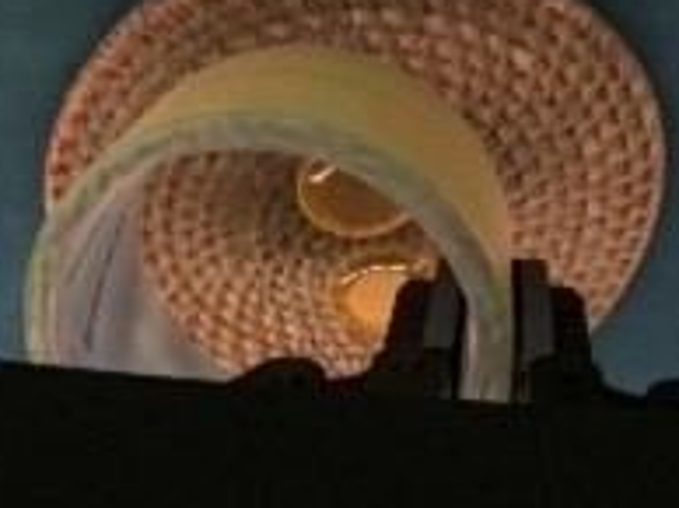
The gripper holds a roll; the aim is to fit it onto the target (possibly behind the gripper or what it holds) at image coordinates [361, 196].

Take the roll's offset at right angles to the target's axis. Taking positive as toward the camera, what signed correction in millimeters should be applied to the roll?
-3.6 mm
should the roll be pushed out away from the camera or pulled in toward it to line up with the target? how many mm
pushed out away from the camera, 3.6 mm
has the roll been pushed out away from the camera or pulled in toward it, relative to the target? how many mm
pulled in toward the camera, 3.6 mm
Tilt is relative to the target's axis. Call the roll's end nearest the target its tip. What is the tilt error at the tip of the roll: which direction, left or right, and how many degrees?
Right, 9°
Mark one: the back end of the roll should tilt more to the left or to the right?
right
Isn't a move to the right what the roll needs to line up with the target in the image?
Yes
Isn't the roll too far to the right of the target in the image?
No
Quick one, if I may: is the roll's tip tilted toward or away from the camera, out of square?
Away
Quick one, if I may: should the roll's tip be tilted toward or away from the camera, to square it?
Toward
